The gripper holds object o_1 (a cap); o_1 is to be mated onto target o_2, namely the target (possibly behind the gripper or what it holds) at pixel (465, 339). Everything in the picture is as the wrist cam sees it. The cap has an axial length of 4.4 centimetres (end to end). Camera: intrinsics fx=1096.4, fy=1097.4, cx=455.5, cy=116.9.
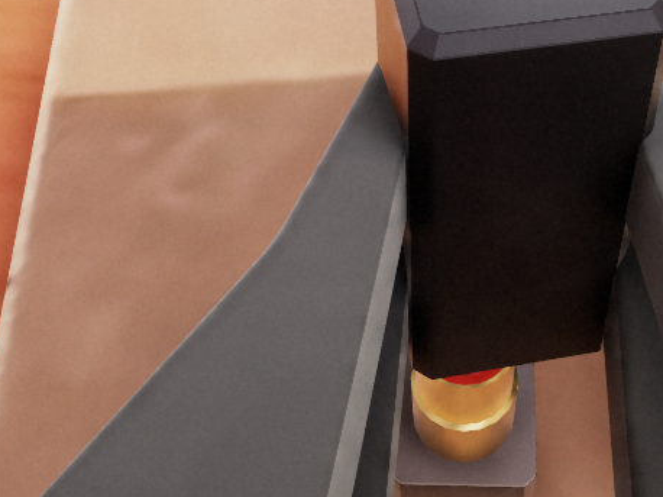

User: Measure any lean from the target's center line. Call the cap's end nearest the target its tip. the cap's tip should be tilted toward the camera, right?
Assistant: no
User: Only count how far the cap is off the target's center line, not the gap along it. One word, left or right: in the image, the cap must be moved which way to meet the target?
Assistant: left
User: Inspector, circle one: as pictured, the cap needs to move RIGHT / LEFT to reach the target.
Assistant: Left
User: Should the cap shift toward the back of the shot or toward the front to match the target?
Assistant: Toward the back
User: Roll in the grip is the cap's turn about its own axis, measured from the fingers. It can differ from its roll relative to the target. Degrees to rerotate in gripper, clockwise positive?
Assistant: +13°
